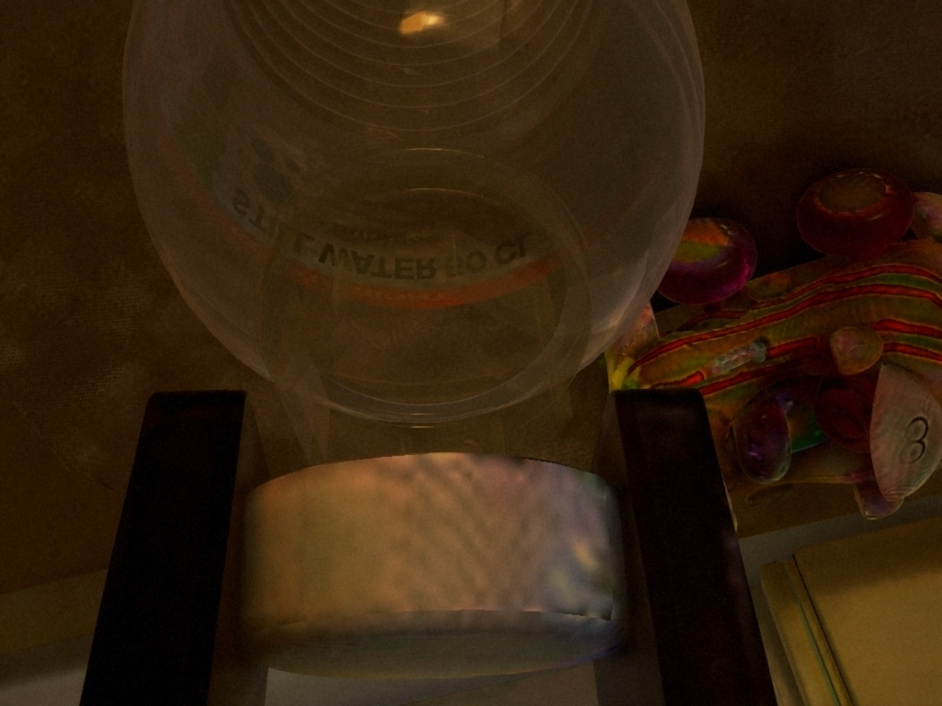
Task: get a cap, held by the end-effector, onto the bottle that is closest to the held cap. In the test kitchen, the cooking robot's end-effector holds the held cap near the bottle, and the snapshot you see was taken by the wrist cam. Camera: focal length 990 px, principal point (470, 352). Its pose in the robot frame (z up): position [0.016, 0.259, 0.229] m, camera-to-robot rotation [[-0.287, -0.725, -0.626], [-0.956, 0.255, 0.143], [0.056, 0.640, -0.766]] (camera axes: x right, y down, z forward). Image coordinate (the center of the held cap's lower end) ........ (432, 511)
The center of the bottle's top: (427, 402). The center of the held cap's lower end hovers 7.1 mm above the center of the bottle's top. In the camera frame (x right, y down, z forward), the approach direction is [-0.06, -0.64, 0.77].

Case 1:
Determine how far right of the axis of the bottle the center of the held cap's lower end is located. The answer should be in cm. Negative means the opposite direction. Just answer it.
0.02

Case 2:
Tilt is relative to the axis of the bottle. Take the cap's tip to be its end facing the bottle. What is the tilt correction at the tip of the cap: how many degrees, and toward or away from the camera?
26.0° away from the camera

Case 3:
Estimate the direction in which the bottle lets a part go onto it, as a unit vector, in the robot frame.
[0.00, 0.00, -1.00]

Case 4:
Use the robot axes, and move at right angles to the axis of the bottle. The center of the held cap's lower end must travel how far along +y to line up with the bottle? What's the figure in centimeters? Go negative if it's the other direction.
-0.12

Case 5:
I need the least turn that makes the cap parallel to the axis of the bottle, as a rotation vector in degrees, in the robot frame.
[8, 25, 0]

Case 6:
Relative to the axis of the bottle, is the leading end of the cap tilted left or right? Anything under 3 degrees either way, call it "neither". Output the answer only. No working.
neither

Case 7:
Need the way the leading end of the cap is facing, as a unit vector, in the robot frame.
[0.42, -0.14, -0.90]

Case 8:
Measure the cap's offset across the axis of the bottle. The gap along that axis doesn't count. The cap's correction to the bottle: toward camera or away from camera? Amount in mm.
Toward camera, 4.8 mm.

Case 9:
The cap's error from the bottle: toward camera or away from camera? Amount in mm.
Away from camera, 4.8 mm.
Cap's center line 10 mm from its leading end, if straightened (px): (436, 621)
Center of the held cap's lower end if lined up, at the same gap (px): (429, 467)
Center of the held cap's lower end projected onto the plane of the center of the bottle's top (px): (430, 445)
